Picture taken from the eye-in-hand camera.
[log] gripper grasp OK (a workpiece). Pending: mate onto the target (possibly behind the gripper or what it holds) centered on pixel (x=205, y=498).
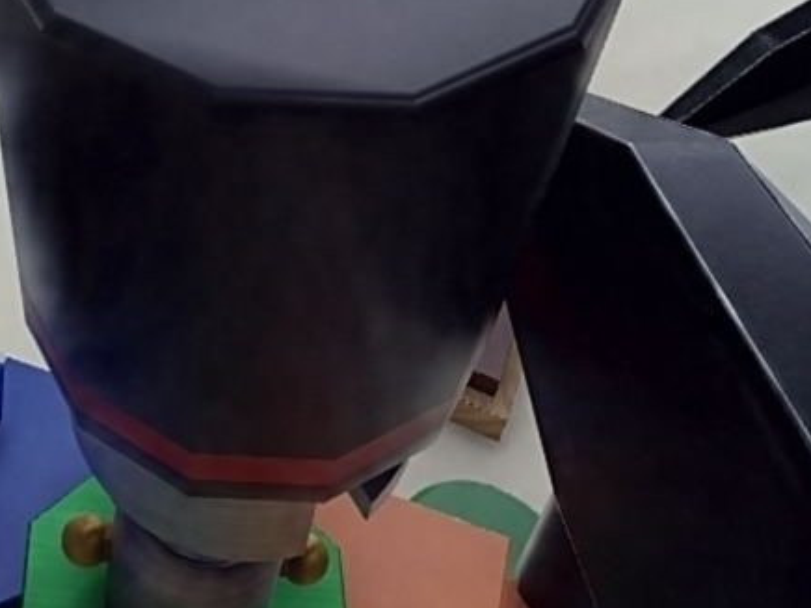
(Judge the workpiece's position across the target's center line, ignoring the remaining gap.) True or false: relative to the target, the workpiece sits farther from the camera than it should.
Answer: True

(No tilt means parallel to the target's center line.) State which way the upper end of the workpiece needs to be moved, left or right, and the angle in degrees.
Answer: Right, 3 degrees

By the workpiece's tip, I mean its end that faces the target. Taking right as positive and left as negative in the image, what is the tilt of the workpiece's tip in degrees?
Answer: 3°

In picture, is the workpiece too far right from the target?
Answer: Yes

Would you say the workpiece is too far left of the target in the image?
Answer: No

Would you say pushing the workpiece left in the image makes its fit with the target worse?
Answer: No

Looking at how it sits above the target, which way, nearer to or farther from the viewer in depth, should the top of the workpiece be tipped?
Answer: Away from the viewer
